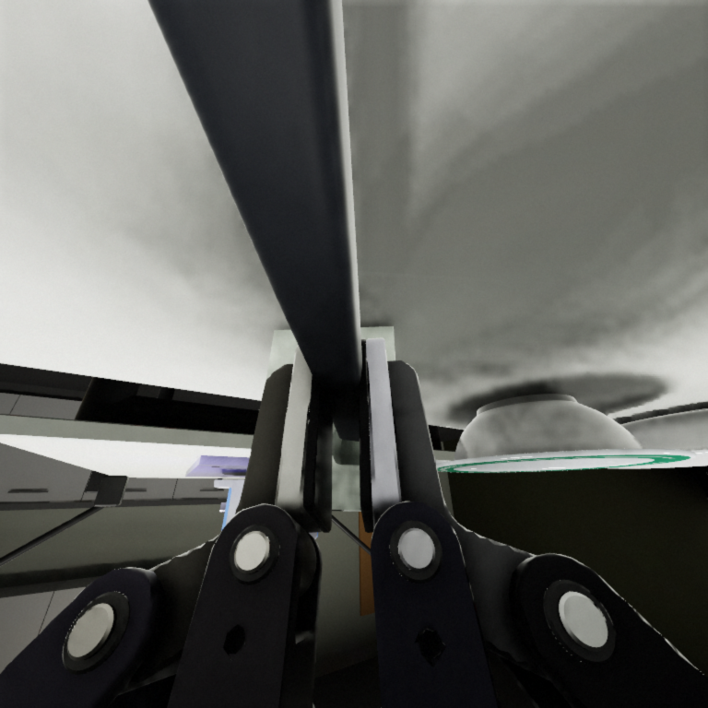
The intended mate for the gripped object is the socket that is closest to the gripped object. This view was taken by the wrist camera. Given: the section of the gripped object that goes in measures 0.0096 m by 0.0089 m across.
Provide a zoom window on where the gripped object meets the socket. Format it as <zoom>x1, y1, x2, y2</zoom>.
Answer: <zoom>290, 360, 410, 480</zoom>
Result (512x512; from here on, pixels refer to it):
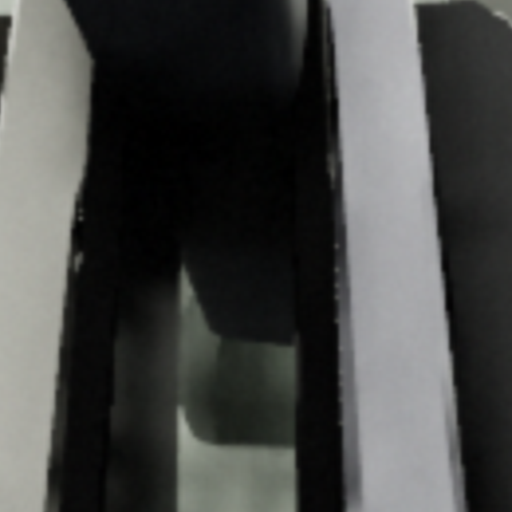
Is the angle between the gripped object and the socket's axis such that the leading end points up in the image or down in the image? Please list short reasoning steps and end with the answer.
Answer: Leading end at (264, 293)
30 mm back along its center line: (229, 147)
If it were straight, that would be at (218, 193)
The difference has a component of 46.0 px up in the image
At about 16.17 px/mm, that's 46.0 / 16.17 = 2.8 mm
Its back end leans asin(2.8 / 30) = 5° that way, so its leading end points down in the image
Answer: Down
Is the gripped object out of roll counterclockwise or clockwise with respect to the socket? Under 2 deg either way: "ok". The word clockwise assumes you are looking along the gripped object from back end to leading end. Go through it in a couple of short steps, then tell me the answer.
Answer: Across its leading end, its midline runs from (210, 288) to (319, 298)
Matched to the socket, that would run from (210, 293) to (319, 293)
So it's rolled about 5° clockwise
Answer: Clockwise
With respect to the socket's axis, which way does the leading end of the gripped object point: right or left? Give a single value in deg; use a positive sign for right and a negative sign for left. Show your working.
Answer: Leading end at (264, 293)
30 mm back along its center line: (229, 147)
If it were straight, that would be at (218, 193)
The difference has a component of 10.5 px right
At about 16.54 px/mm, that's 10.5 / 16.54 = 0.6 mm
Its back end leans asin(0.6 / 30) = 1° that way, so its leading end points left
Answer: -1
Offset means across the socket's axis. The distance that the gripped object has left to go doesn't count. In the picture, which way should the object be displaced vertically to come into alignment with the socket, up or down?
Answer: Down
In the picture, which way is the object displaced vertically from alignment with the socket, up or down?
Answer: Up
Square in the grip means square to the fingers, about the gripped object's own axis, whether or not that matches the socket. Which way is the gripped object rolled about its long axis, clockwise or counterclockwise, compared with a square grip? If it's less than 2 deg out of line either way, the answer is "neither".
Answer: Clockwise
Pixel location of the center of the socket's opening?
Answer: (265, 361)
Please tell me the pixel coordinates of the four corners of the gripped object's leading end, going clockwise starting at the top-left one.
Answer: (217, 238), (323, 247), (314, 351), (203, 340)
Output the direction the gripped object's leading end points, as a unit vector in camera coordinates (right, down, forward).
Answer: [0.07, 0.53, 0.85]
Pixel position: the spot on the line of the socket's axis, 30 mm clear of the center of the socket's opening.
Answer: (218, 287)
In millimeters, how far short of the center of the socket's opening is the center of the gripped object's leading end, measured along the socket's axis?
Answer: Hard to tell when looking along the axis: probably 0 to 12 mm. A look from the side would settle it.
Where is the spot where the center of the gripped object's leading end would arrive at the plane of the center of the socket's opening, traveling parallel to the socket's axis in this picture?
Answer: (267, 299)
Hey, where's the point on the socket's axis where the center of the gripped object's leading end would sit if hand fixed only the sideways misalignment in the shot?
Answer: (262, 357)
